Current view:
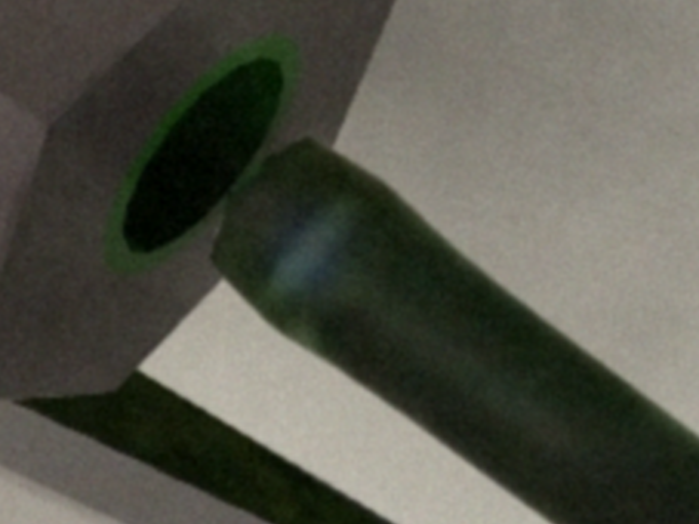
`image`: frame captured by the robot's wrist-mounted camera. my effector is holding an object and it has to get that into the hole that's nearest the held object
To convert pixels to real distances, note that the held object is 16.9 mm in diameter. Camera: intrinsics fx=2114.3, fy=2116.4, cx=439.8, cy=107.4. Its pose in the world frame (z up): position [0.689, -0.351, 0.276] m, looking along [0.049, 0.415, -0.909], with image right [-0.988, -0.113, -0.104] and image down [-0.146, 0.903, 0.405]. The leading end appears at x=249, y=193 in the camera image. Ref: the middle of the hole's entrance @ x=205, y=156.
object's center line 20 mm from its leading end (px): x=413, y=318
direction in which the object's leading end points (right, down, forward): [-0.78, -0.56, 0.27]
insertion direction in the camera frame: [-0.78, -0.56, 0.28]
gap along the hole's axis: 2.8 mm
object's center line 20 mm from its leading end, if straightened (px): x=413, y=318
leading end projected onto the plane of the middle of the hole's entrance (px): x=227, y=176
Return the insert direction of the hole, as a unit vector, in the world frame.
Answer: [0.86, -0.30, -0.40]
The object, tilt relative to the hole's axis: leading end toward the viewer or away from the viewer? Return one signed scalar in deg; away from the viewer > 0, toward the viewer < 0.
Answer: -1
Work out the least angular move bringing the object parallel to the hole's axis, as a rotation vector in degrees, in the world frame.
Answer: [0, 1, 0]
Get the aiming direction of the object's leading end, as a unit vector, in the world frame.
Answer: [0.87, -0.31, -0.39]
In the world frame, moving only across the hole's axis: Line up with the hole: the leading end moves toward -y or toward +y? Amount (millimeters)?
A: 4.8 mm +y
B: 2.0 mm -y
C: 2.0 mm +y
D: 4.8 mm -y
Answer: D
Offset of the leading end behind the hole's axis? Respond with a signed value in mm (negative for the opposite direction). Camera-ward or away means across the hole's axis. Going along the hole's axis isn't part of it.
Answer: 7.9
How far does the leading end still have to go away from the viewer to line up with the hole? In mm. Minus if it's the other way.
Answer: -7.9
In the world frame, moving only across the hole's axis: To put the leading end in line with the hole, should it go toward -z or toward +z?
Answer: +z
